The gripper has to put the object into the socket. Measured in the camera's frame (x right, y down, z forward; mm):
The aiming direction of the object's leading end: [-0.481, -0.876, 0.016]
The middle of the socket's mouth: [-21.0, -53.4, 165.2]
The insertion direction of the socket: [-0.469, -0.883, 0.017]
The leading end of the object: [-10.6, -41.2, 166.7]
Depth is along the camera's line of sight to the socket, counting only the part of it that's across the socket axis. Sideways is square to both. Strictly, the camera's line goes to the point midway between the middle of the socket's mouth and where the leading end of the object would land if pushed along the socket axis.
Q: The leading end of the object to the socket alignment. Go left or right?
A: left

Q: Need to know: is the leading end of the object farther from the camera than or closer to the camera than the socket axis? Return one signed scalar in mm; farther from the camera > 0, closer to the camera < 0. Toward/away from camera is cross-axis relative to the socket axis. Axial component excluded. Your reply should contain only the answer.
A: +2

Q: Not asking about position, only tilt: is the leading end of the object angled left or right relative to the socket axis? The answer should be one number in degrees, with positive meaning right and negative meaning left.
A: -0.8
